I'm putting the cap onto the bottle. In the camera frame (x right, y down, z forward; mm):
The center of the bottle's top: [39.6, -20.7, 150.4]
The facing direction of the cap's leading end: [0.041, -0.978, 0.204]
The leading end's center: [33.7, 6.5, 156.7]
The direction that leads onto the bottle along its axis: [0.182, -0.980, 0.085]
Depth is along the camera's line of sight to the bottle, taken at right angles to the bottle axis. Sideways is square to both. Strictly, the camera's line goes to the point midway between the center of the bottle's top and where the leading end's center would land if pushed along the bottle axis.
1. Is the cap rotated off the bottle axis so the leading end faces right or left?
Left

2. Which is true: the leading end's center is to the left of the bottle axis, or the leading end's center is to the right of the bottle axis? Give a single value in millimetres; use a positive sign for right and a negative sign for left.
-2.8

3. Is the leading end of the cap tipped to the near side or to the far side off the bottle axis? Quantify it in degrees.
Far side, 5 degrees

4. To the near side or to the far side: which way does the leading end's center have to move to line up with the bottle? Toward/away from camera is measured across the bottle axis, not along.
Near side
